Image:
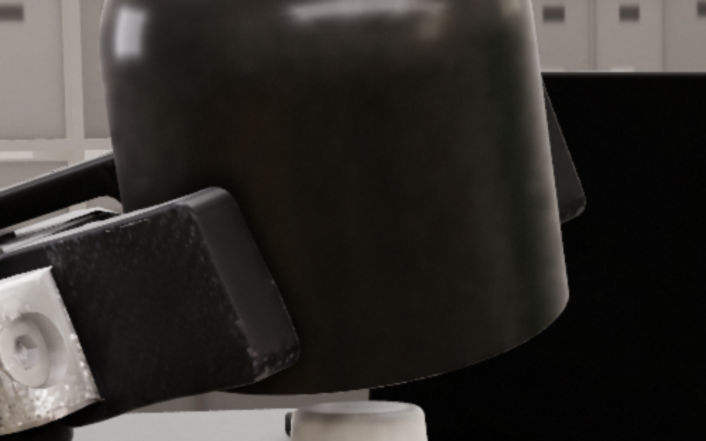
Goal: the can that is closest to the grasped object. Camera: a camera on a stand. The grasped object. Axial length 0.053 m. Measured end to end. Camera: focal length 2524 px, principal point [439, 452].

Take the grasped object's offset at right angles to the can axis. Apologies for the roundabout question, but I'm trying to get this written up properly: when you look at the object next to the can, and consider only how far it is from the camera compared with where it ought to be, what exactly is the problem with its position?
It's too close to the camera

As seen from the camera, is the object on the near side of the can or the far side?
near

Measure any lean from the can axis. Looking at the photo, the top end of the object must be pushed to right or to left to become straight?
right

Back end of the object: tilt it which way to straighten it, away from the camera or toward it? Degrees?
Away from the camera, 14°

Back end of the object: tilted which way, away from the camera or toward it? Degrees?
Toward the camera, 14°

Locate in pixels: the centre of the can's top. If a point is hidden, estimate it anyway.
[358, 407]

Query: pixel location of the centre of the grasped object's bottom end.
[357, 318]

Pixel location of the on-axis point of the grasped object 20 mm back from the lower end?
[334, 162]

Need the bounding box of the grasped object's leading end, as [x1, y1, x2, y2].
[147, 251, 567, 395]

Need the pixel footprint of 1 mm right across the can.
7.9

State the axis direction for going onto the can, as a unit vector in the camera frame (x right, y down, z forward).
[0.02, 0.99, 0.13]

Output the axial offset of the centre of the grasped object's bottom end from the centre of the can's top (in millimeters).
11.4

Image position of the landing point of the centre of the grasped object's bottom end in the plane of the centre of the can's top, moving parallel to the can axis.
[359, 410]
